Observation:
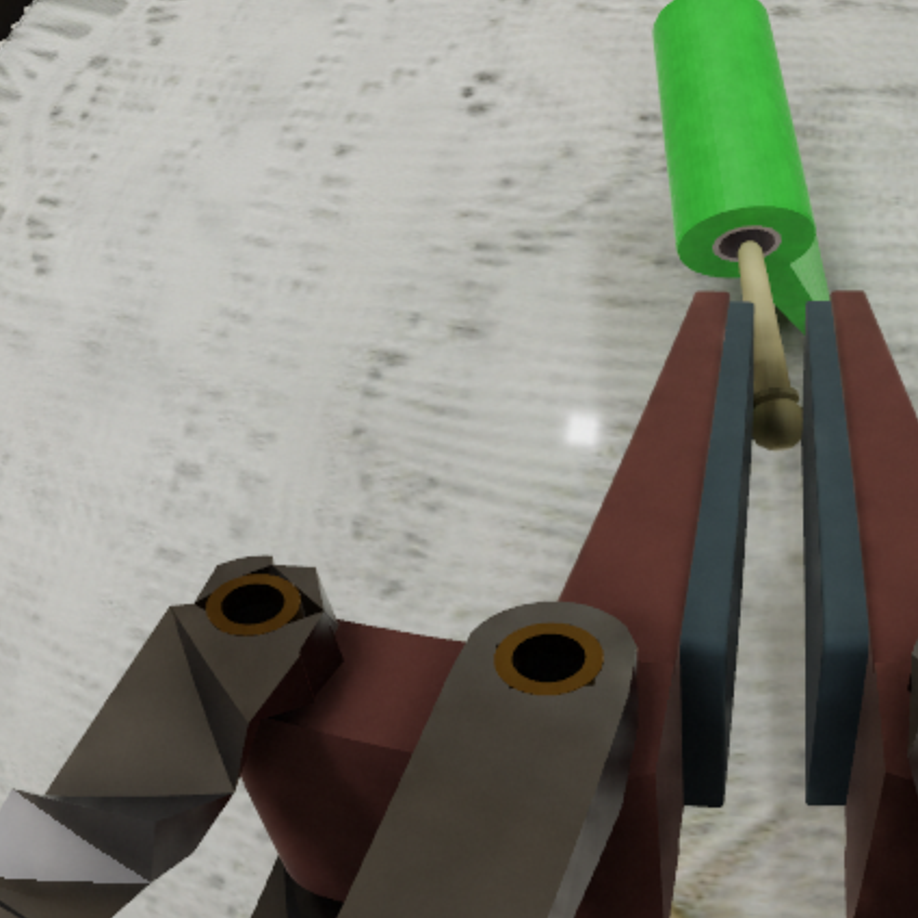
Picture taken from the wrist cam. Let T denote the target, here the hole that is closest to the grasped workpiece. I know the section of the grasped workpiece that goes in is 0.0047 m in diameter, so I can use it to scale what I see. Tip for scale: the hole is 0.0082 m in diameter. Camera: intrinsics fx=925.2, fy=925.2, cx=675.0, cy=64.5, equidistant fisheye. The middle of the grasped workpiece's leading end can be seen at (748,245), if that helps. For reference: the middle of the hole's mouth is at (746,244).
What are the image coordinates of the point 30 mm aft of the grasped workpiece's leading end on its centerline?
(781,447)
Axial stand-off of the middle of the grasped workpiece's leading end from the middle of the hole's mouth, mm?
1.7 mm
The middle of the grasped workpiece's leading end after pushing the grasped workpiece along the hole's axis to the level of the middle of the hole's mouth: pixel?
(747,235)
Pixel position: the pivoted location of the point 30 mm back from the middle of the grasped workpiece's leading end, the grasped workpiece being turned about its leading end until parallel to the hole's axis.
(781,448)
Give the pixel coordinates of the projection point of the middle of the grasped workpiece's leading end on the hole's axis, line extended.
(748,254)
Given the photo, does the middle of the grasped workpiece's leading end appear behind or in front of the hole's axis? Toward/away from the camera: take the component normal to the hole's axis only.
In front
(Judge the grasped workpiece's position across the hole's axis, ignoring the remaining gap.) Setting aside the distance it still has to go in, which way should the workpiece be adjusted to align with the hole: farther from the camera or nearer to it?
Farther
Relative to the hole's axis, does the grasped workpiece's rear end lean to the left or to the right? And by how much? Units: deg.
0°
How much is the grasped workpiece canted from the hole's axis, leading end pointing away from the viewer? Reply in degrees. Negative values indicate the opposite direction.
0
